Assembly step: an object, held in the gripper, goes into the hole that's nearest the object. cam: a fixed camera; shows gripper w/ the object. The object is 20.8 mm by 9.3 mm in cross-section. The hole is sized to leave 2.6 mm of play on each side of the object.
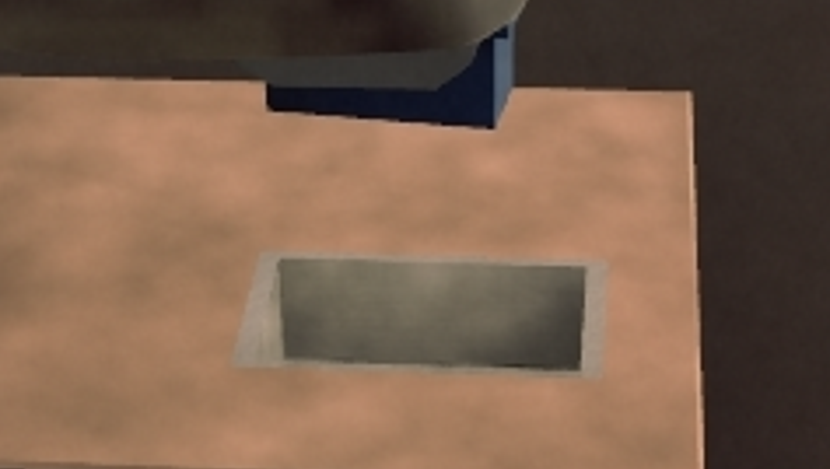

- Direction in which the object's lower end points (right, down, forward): [0.07, 0.82, 0.57]
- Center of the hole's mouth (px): (423, 312)

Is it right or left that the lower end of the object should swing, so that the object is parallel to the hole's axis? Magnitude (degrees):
Left, 1°

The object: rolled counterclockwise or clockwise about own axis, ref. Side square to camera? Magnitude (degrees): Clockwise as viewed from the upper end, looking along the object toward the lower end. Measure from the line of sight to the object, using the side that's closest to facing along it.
Clockwise, 14°
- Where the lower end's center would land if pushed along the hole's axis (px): (392, 324)

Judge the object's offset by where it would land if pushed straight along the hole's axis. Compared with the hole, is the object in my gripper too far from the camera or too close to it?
It's too close to the camera.

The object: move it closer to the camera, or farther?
Farther
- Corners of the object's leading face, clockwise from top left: (287, 69), (513, 87), (497, 131), (266, 110)
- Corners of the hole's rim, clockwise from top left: (273, 257), (586, 266), (584, 371), (254, 359)
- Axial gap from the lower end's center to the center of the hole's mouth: 21.1 mm
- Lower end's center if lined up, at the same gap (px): (423, 87)

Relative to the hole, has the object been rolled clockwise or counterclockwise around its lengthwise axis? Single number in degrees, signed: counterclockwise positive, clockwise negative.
-9

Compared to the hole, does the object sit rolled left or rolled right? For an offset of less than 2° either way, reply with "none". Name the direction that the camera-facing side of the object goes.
Left
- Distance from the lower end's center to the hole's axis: 3.0 mm
